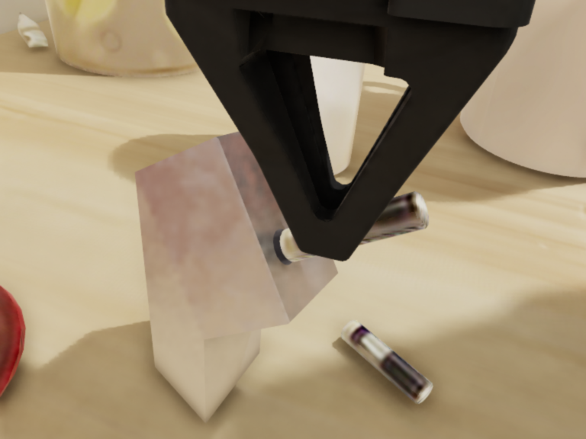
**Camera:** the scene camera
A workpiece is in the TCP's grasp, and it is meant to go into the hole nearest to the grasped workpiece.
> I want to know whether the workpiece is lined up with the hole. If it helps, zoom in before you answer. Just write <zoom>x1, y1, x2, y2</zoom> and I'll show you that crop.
<zoom>220, 200, 320, 300</zoom>
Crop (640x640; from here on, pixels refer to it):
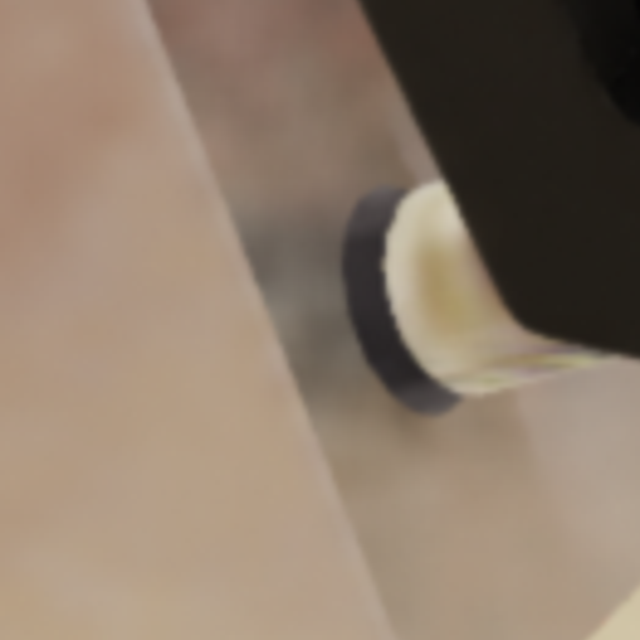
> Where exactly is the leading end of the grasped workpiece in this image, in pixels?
[424, 297]
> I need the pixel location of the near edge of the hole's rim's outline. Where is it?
[349, 317]
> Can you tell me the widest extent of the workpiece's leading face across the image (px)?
209
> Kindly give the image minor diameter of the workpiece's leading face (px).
109
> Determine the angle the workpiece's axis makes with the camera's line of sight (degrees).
59
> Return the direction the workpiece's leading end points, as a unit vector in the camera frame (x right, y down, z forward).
[-0.83, 0.25, 0.49]
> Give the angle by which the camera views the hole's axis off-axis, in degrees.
59
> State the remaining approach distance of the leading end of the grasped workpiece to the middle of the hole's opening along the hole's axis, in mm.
0.3 mm
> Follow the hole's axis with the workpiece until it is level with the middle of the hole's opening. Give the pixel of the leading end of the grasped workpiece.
[419, 298]
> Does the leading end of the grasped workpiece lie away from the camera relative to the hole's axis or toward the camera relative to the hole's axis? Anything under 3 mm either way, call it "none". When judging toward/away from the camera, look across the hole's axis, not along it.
none
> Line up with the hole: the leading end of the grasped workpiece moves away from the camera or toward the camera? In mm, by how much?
0.8 mm toward
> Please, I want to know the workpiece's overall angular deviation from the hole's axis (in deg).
0
